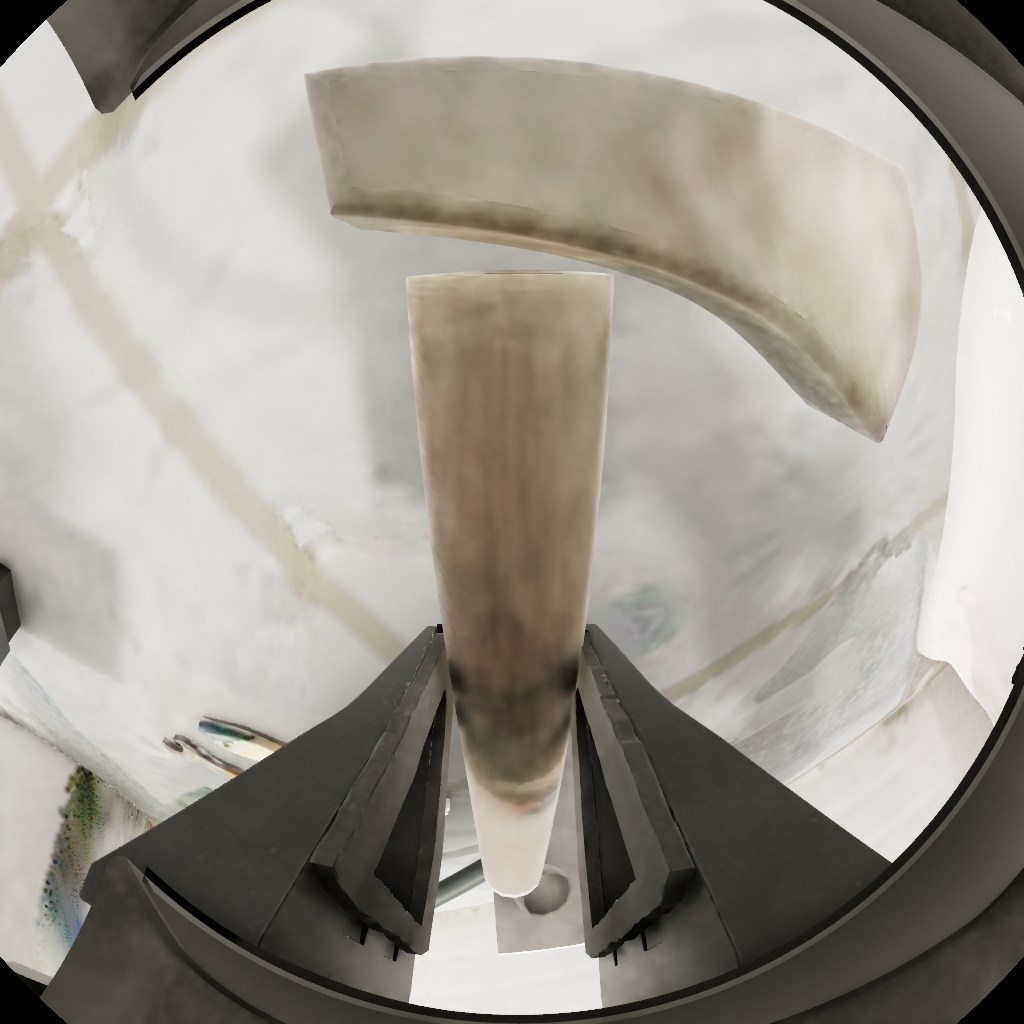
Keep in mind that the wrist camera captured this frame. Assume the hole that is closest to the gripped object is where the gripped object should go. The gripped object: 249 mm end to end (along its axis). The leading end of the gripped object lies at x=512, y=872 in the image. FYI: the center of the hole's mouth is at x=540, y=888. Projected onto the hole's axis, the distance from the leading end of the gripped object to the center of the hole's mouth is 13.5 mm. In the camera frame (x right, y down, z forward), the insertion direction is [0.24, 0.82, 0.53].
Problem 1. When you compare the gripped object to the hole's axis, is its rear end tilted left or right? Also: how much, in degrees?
12.5° right
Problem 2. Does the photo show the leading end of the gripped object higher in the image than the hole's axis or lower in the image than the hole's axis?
higher
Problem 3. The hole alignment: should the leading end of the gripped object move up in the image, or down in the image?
down
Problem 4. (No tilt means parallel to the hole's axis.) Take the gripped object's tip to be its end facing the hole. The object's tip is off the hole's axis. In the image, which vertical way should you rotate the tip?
Up
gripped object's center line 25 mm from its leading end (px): x=511, y=857
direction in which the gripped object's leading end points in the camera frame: [0.03, 0.86, 0.50]
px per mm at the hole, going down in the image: 1.9
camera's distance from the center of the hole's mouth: 24.1 cm
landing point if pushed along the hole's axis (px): x=519, y=878
